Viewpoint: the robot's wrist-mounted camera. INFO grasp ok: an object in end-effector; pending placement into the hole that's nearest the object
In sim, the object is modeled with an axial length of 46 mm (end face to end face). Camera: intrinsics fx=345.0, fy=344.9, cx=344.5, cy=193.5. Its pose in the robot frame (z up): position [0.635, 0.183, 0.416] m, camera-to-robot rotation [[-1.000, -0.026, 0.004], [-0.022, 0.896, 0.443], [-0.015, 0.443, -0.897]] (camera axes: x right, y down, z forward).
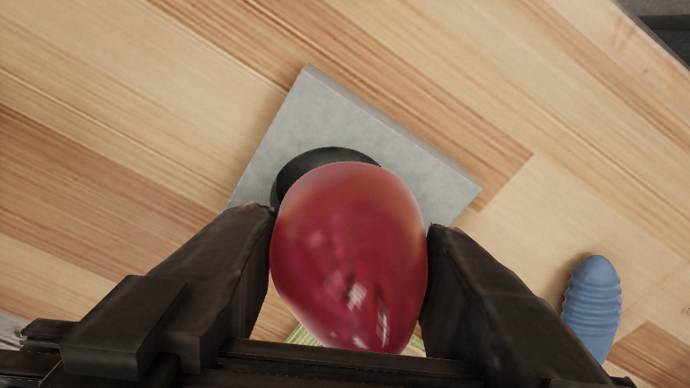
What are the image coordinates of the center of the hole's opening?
(332, 205)
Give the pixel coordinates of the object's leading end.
(349, 224)
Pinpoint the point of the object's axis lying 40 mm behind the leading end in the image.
(346, 332)
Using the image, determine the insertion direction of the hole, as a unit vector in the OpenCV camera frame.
[0.02, -0.44, 0.90]
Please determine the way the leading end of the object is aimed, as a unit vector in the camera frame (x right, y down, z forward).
[0.02, -0.45, 0.89]
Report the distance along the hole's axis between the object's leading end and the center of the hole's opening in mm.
17 mm
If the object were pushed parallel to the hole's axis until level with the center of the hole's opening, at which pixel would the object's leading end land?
(349, 199)
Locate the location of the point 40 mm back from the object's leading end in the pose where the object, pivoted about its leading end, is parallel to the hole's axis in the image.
(348, 331)
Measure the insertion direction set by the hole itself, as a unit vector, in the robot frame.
[0.00, 0.00, -1.00]
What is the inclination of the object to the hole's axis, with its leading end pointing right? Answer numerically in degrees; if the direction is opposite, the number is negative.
1
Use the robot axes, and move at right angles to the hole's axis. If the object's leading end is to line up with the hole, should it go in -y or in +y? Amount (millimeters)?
+y, 2 mm
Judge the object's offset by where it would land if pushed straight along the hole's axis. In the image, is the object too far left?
No
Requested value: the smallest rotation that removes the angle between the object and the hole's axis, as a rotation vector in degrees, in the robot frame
[0, -1, 0]
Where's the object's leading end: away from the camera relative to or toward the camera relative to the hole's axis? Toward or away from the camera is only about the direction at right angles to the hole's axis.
Toward
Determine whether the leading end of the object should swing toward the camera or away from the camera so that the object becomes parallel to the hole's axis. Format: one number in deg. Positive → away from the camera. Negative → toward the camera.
0
